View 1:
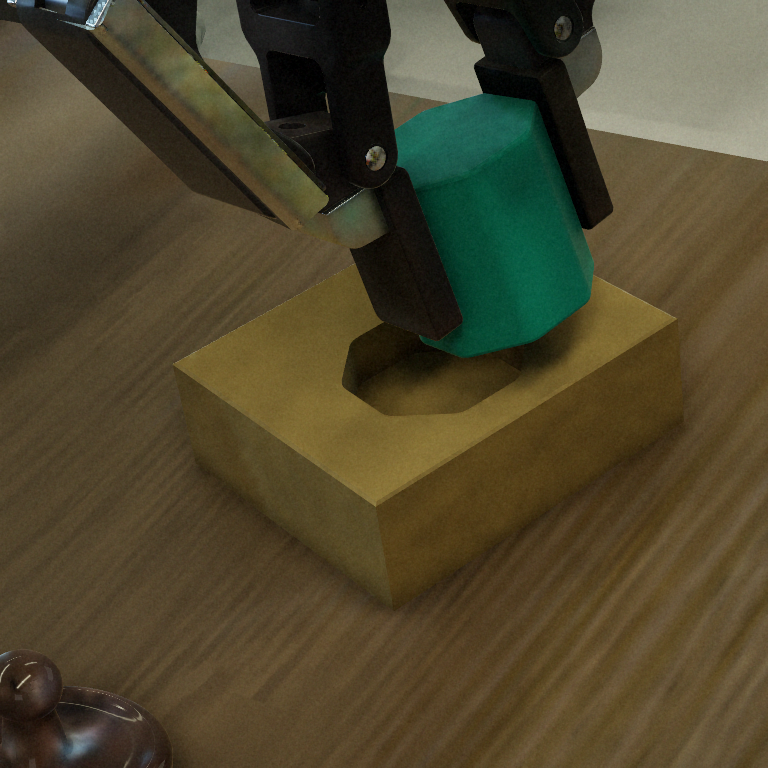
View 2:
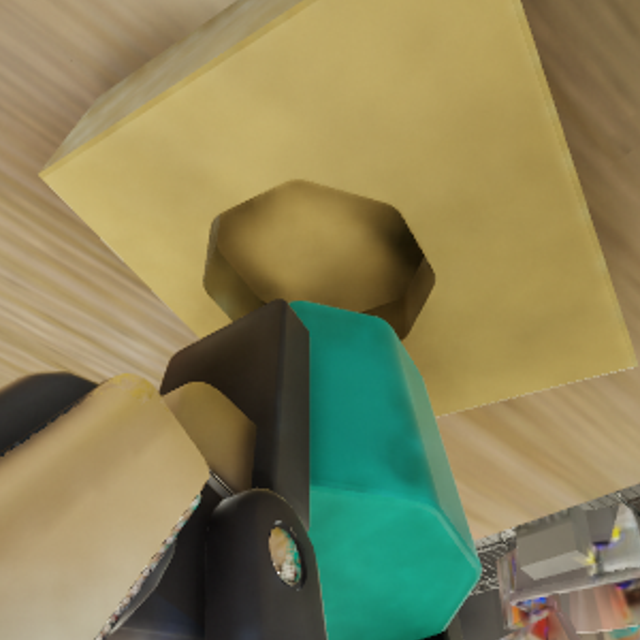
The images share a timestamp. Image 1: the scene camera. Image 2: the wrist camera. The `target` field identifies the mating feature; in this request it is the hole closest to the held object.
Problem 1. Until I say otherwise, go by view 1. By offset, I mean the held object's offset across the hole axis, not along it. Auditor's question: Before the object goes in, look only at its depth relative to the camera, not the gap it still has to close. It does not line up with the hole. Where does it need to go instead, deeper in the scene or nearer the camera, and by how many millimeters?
Nearer the camera, 2.3 mm
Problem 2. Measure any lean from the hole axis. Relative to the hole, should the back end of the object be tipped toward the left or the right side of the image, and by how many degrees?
Toward the right side, 12 degrees
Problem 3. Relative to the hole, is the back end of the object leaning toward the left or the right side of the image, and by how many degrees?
Toward the left side, 12 degrees
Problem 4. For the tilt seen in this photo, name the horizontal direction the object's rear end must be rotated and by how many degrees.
Right, 12°
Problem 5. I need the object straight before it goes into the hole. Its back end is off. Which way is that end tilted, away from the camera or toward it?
Away from the camera.
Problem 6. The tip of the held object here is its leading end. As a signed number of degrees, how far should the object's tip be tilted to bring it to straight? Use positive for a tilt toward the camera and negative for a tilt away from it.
-6°
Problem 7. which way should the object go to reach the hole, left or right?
left
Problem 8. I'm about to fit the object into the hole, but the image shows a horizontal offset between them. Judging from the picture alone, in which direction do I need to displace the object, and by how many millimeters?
Left, 17.2 mm.
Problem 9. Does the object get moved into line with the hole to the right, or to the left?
left
